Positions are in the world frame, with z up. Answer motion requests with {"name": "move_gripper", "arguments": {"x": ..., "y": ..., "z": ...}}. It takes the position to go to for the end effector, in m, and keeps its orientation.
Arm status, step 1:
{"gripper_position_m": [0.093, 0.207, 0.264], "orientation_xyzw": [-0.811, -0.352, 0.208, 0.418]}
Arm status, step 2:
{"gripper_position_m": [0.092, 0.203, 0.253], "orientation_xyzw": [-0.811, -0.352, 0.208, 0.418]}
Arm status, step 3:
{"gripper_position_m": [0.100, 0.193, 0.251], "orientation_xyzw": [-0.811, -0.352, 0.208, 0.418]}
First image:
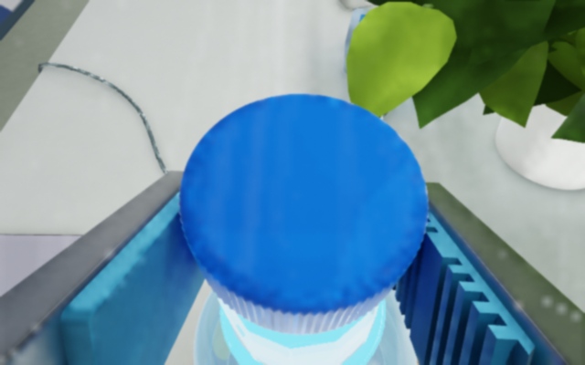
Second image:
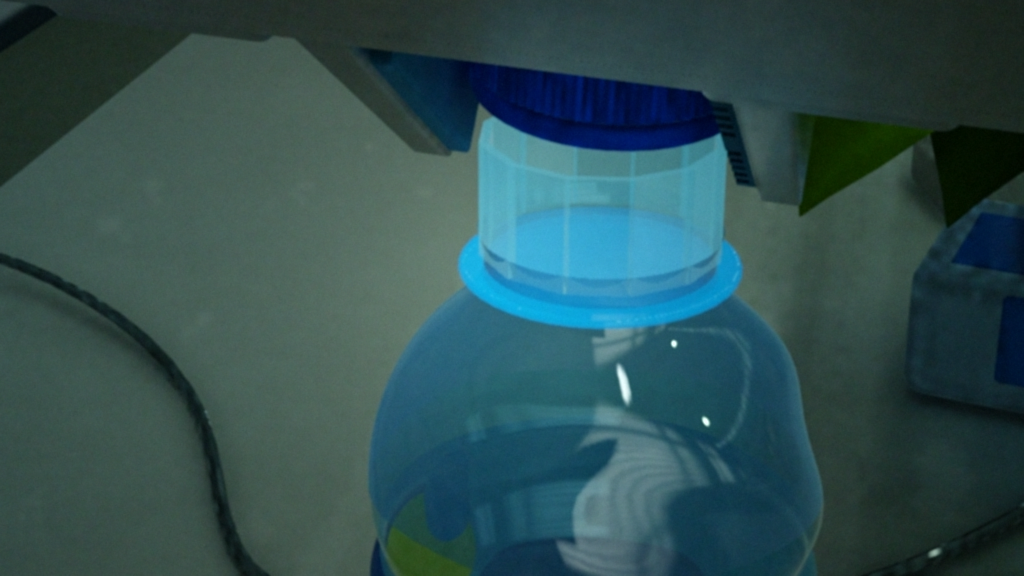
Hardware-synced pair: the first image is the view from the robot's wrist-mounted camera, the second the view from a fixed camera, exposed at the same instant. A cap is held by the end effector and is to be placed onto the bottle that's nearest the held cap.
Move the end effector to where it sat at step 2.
{"name": "move_gripper", "arguments": {"x": 0.092, "y": 0.203, "z": 0.253}}
